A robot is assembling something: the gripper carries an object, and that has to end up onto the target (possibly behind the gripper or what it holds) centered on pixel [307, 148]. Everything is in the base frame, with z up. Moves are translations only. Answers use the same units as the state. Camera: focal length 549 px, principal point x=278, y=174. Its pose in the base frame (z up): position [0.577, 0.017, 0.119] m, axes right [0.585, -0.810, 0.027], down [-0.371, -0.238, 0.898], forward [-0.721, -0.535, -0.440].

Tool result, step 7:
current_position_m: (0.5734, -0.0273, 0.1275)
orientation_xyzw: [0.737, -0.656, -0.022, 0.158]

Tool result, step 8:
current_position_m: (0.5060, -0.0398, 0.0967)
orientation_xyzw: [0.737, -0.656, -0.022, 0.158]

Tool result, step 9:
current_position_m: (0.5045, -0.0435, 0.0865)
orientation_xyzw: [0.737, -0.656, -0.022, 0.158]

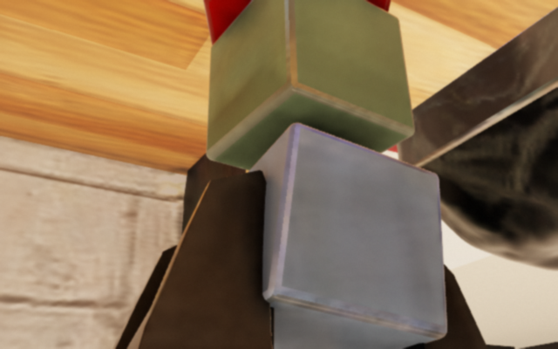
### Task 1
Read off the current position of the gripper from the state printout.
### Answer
(0.5045, -0.0435, 0.0865)
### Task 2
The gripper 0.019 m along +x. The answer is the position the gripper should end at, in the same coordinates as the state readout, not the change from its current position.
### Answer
(0.5235, -0.0435, 0.0865)
